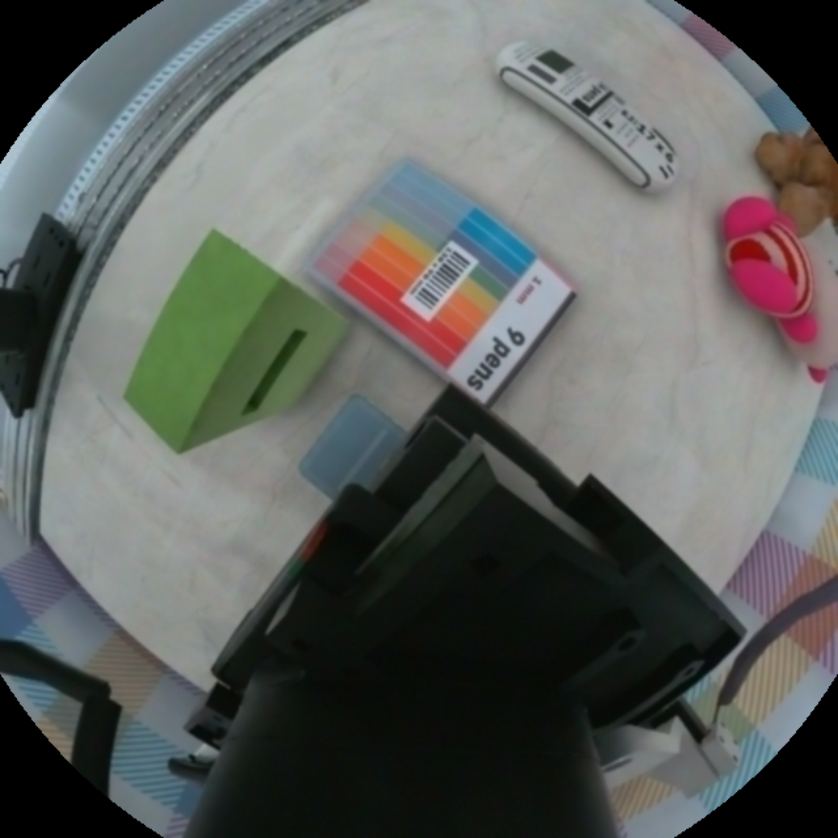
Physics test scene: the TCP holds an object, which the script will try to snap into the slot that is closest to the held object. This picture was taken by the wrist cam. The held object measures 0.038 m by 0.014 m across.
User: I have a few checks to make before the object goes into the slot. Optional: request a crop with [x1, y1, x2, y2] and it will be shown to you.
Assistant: [220, 280, 440, 500]
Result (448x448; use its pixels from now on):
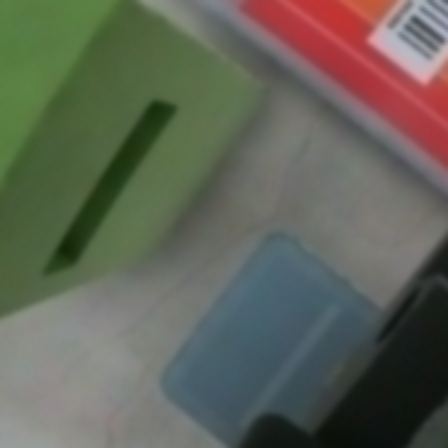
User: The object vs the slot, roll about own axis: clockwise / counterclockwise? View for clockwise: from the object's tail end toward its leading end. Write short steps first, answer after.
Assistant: Across its leading end, its midline runs from (163, 379) to (277, 231)
Matched to the slot, that would run from (168, 376) to (273, 230)
So it's rolled about 11° clockwise
So: clockwise
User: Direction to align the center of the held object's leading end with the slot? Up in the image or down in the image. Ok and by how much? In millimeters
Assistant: up, 4.7 mm
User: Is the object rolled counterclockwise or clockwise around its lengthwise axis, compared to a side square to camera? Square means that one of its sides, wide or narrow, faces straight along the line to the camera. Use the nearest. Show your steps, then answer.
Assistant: Across its leading end, its midline runs from (163, 379) to (277, 231)
Square to the camera, that would run from (160, 380) to (278, 232)
So it's rolled about 7° counterclockwise
So: counterclockwise
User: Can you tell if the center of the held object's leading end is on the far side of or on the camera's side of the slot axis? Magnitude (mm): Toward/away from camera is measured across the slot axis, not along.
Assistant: camera's side, 0.4 mm
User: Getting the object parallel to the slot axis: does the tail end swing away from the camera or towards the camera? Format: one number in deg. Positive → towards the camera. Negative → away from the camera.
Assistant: -6
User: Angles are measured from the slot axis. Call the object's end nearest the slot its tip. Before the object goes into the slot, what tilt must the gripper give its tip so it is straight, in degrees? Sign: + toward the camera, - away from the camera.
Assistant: +6°
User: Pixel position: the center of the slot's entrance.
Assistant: (109, 189)
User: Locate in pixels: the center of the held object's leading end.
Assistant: (218, 306)
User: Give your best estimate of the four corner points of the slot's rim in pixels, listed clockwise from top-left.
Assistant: (153, 98), (180, 106), (75, 265), (39, 278)
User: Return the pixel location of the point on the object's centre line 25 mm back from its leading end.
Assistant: (321, 388)
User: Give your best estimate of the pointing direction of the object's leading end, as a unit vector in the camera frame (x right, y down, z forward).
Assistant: [-0.79, -0.62, -0.01]
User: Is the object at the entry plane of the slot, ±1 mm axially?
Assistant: no
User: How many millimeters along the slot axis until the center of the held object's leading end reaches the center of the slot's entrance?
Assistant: 31.5 mm
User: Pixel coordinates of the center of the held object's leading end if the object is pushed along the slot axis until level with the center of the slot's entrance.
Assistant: (93, 208)
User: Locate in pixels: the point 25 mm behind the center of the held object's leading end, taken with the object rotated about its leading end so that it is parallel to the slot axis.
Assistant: (323, 384)
